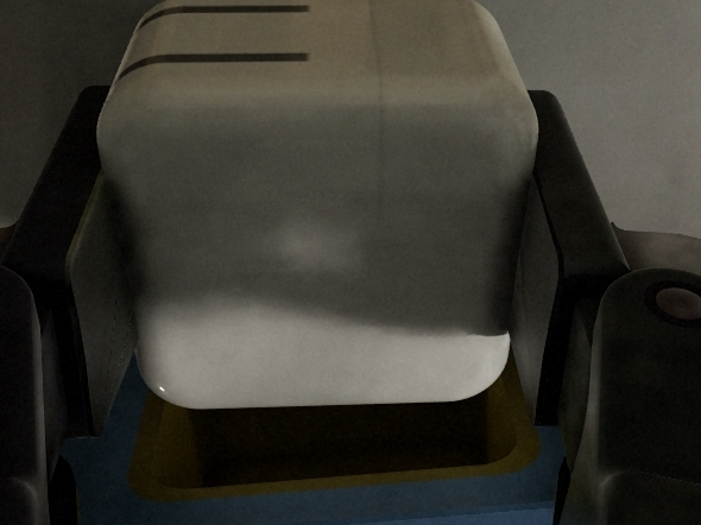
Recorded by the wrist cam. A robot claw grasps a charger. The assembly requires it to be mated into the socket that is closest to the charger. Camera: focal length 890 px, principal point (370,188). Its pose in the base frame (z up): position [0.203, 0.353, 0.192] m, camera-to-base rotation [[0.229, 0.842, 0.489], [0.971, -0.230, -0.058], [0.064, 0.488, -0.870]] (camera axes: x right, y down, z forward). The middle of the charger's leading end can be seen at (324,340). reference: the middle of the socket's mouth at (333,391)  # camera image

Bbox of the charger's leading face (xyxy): [164, 276, 484, 418]
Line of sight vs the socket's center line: 48°
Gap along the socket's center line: 9.1 mm
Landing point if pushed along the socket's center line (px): (330,391)

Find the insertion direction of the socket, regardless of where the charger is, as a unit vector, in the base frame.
[0.99, -0.17, 0.00]

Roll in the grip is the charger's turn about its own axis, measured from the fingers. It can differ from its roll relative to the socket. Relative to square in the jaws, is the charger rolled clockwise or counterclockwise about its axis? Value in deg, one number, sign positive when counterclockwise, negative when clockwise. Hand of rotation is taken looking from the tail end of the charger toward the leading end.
1

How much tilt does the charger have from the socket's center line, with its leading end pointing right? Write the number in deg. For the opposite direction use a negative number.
-4

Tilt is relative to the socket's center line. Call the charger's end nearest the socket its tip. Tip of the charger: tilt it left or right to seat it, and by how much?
Right by 4°

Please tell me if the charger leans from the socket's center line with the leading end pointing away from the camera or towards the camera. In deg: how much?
4° away

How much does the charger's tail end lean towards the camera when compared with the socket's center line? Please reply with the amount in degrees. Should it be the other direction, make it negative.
4

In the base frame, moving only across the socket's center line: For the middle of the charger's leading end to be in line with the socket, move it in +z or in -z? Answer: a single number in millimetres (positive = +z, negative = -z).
0.1

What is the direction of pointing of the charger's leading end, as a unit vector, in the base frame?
[0.97, -0.24, -0.07]

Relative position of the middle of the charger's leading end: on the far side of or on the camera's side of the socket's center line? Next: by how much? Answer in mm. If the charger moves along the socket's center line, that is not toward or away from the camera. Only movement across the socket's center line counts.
0.1 mm to the far side
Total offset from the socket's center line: 0.5 mm
